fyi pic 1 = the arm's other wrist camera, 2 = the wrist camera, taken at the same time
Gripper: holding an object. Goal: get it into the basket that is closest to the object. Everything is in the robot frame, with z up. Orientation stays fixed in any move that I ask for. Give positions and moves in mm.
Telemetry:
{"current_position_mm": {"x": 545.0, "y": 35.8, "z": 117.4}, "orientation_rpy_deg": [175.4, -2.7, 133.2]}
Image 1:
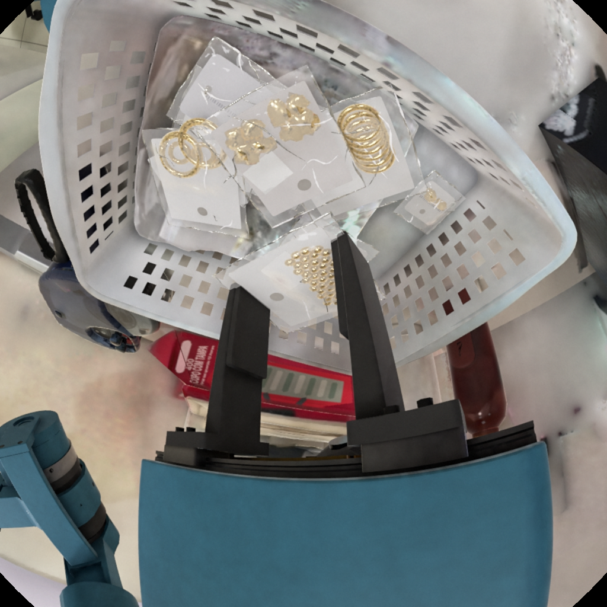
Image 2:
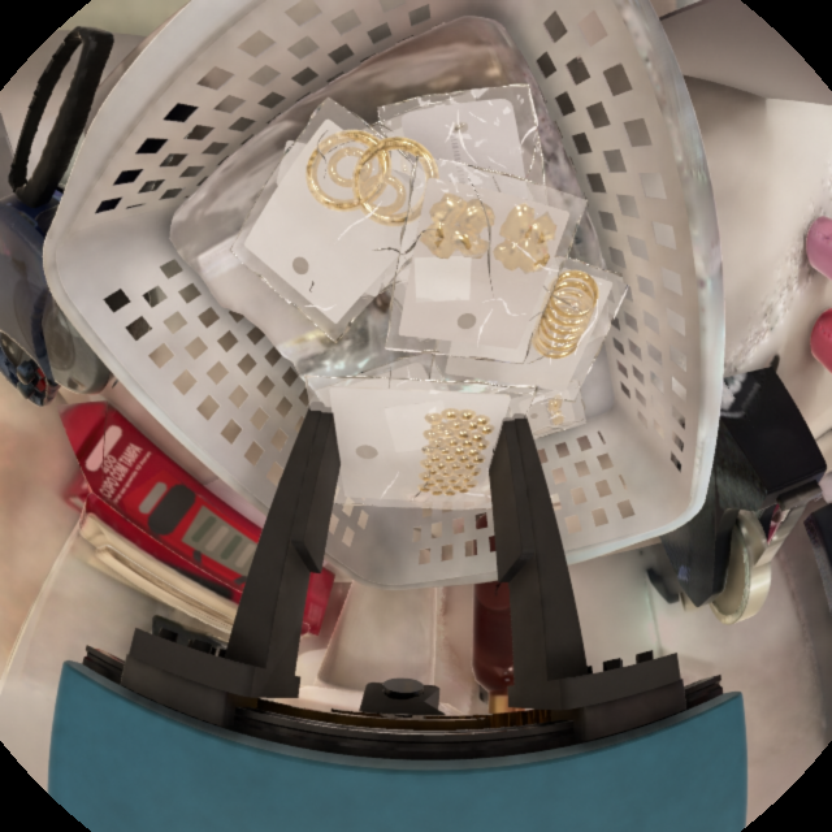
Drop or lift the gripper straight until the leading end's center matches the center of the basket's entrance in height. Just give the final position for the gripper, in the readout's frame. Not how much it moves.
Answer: {"x": 545.0, "y": 35.8, "z": 112.1}
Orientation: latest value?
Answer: [175.4, -2.7, 133.2]
